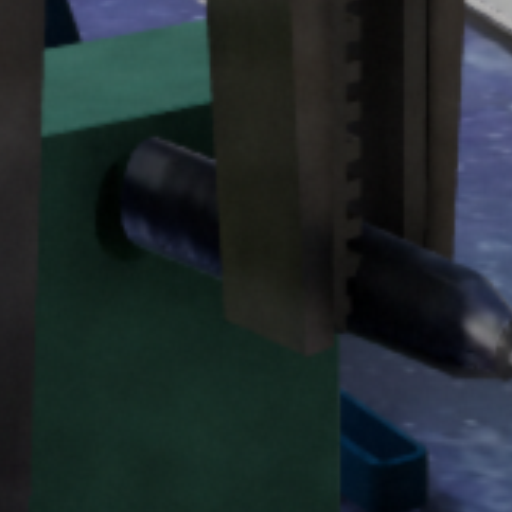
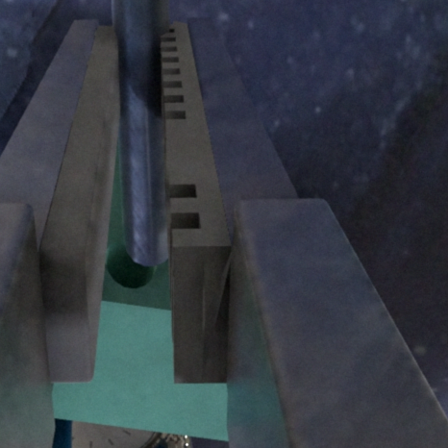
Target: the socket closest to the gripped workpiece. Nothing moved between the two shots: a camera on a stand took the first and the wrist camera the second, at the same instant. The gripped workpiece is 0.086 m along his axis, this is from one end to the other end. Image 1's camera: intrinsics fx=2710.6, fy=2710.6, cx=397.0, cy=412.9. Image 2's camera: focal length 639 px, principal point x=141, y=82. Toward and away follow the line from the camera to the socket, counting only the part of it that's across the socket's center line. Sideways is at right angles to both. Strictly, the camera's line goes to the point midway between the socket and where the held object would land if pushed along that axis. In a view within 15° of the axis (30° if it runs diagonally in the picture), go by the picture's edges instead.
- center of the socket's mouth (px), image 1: x=131, y=207
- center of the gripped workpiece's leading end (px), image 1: x=147, y=190
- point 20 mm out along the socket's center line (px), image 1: x=219, y=267
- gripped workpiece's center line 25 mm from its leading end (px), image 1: x=303, y=255
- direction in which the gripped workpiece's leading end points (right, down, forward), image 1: [-0.70, -0.32, 0.64]
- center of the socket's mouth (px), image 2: x=130, y=263
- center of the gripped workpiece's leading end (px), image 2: x=149, y=245
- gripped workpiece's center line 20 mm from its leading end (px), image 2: x=146, y=132
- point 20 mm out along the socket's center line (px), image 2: x=151, y=161
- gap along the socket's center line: 0.0078 m
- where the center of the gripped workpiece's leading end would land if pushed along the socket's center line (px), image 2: x=141, y=284
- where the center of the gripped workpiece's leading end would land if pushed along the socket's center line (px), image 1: x=114, y=168
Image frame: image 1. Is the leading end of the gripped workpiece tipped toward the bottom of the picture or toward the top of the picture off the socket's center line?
down
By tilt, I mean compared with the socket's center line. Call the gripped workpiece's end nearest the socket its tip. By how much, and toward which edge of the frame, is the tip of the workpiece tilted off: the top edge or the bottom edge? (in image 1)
8° toward the bottom edge
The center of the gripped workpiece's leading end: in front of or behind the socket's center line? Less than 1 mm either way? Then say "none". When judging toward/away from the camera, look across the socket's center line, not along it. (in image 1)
in front
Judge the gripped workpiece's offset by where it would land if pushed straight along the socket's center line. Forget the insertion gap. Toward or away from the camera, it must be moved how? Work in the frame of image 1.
Away from the camera
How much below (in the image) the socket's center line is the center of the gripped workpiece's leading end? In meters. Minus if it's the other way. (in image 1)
-0.0025
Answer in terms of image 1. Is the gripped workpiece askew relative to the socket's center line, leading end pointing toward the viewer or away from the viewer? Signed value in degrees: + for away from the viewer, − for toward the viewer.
-9
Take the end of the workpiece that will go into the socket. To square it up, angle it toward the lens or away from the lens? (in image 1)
Away from the lens
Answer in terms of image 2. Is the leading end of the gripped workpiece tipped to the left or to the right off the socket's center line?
right
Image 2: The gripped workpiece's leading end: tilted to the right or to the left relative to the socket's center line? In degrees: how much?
11 degrees right
